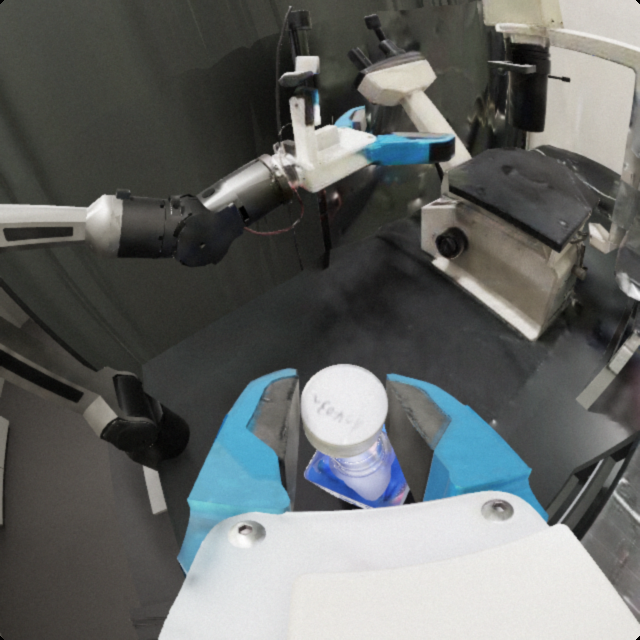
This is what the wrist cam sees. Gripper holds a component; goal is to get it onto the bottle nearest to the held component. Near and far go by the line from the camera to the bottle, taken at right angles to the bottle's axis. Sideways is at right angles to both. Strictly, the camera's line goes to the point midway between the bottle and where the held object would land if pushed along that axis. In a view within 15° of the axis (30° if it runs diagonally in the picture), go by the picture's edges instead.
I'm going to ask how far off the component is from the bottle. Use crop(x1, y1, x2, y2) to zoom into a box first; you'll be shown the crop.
crop(260, 360, 400, 500)
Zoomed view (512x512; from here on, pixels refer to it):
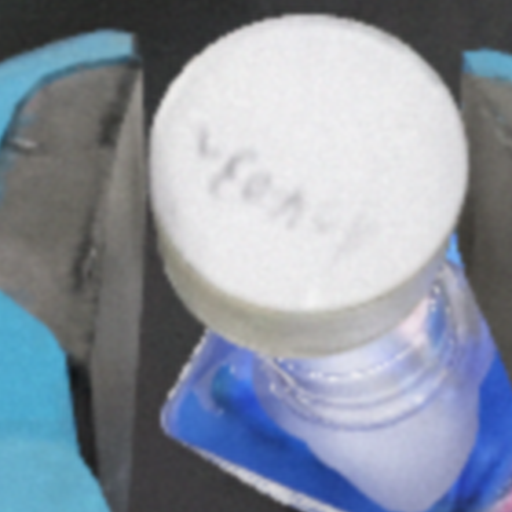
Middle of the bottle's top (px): (338, 286)
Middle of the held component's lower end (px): (303, 215)
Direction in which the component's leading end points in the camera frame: [0.05, 0.59, 0.81]
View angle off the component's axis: 18°
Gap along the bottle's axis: 33 mm
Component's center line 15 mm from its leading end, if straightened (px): (283, 174)

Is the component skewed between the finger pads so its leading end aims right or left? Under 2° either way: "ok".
ok

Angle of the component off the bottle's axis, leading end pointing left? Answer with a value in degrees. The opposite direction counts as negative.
+9

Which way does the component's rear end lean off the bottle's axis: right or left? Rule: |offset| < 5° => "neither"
Right

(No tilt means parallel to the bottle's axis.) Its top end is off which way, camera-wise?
Toward the camera.

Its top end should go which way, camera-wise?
Away from the camera.
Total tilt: 11°
